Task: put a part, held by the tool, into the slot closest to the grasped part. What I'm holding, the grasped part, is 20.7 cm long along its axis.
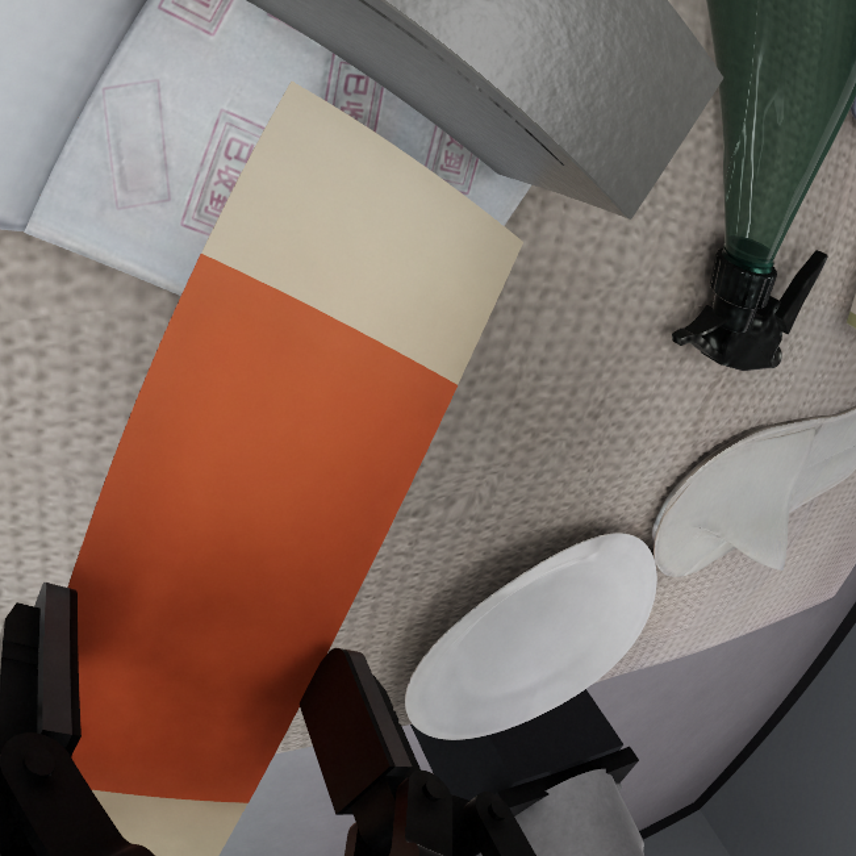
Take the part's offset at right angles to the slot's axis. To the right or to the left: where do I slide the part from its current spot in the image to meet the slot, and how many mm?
To the left, 1.5 mm
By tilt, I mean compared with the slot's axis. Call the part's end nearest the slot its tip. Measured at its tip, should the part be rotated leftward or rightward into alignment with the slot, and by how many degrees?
Rightward, 7°
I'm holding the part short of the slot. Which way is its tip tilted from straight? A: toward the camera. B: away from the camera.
B
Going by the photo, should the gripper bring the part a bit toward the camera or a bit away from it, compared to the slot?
A bit away from the camera, 6.9 mm.
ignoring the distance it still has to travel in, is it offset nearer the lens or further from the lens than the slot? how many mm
nearer the lens, 6.9 mm
